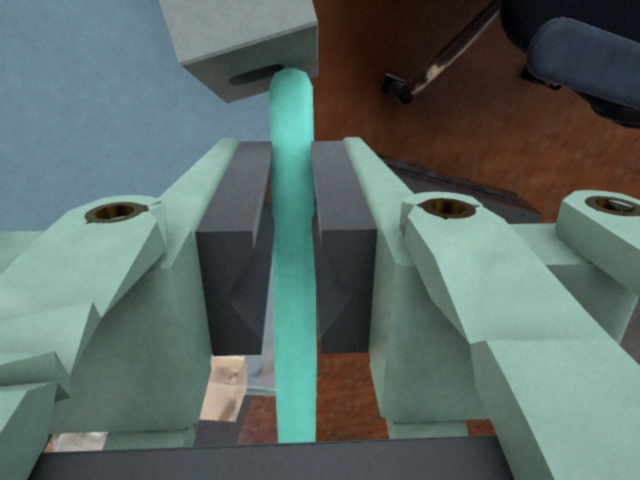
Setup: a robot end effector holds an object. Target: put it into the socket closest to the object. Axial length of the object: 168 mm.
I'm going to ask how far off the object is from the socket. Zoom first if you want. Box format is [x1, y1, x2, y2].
[170, 0, 420, 250]
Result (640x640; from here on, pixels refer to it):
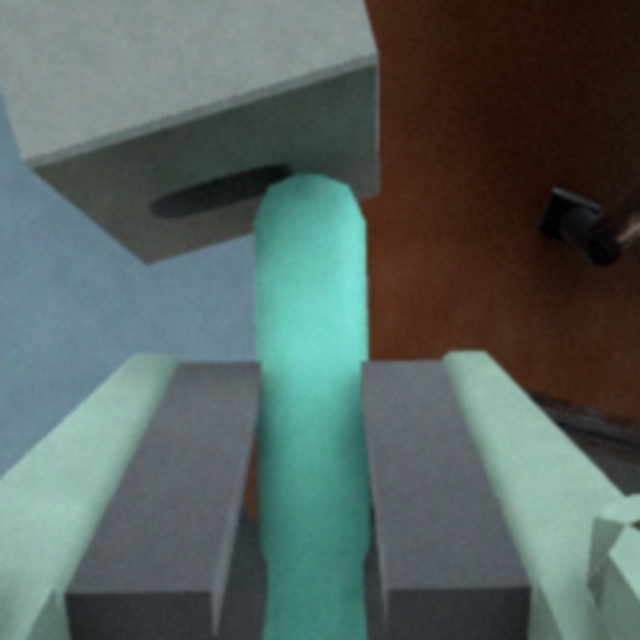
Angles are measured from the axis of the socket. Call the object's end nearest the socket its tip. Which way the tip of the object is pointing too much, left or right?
It points too much to the right.
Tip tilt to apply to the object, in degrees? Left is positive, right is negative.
+16°
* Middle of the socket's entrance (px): (222, 192)
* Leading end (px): (309, 177)
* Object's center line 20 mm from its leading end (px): (312, 396)
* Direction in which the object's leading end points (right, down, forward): [0.00, -0.99, -0.14]
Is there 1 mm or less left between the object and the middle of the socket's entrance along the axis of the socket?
Yes
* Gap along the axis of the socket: 0.9 mm
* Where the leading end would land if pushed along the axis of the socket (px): (306, 167)
